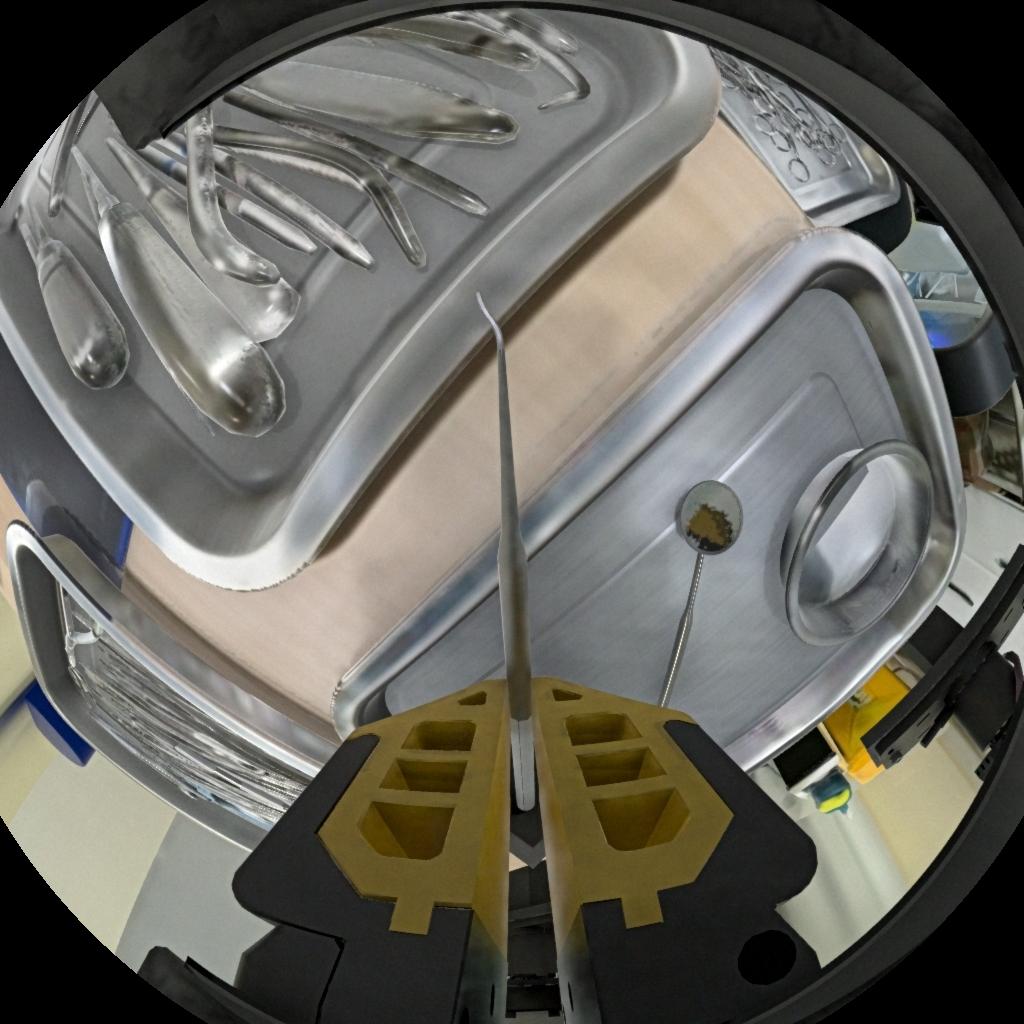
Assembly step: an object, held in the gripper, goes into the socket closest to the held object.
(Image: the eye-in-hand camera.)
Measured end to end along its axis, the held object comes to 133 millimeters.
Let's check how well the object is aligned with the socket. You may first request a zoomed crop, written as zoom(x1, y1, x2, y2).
zoom(470, 750, 570, 850)
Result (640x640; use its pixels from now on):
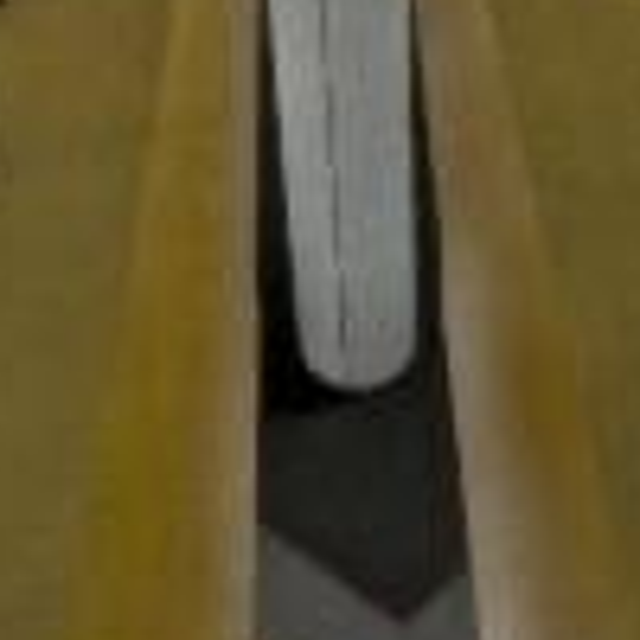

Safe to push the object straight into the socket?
Not yet. Move the object 3.1 mm left. Then slide it straight in.

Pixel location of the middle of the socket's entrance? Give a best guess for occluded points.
(293, 325)

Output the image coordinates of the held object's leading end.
(358, 346)

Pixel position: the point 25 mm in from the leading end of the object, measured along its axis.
(343, 91)

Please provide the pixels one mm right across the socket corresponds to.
20.4

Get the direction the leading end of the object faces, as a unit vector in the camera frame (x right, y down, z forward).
[0.05, 0.92, 0.38]

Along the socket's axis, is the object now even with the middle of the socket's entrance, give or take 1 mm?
yes

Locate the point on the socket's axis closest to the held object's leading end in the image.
(292, 321)

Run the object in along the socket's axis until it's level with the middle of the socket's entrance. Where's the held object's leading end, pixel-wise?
(358, 351)

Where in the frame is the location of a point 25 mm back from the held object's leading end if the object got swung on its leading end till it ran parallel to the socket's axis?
(349, 89)
